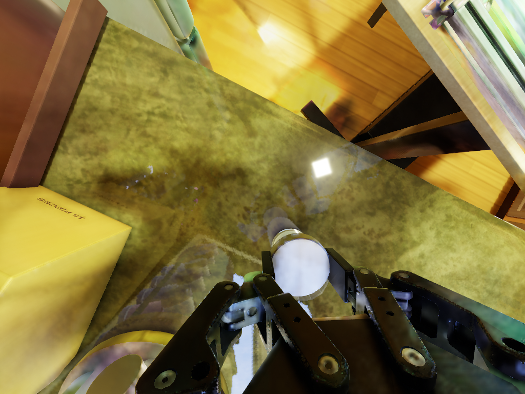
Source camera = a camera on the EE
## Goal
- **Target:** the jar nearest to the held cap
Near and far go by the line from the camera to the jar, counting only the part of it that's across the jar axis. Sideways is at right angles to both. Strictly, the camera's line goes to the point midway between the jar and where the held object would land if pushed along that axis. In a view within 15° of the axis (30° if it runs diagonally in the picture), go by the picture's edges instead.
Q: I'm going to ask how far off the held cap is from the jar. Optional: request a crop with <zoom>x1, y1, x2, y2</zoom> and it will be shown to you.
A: <zoom>210, 190, 360, 340</zoom>
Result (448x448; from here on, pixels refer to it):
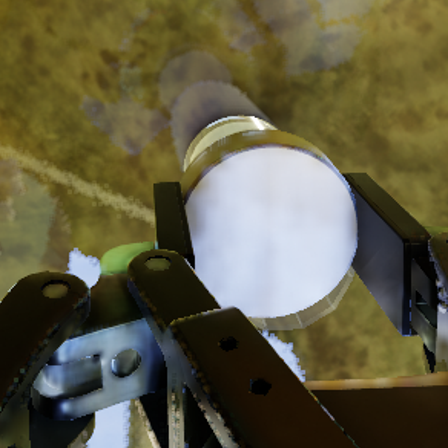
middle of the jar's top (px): (283, 262)
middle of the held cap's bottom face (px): (258, 211)
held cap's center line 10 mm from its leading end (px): (266, 227)
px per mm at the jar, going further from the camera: 3.6
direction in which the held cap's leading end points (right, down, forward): [-0.03, -0.09, 1.00]
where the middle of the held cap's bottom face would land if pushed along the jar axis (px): (256, 207)
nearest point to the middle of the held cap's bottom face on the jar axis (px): (286, 267)
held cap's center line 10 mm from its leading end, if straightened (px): (267, 228)

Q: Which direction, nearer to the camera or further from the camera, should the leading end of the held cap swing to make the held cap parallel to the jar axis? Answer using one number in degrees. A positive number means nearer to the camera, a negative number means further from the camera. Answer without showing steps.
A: 0

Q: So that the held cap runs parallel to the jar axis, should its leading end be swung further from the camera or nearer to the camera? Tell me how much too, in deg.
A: 0°

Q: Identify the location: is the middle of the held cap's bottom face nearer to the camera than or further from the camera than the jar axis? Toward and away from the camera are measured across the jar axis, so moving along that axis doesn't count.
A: nearer

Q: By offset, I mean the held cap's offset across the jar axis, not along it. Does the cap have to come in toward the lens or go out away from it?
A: out
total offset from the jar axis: 17 mm
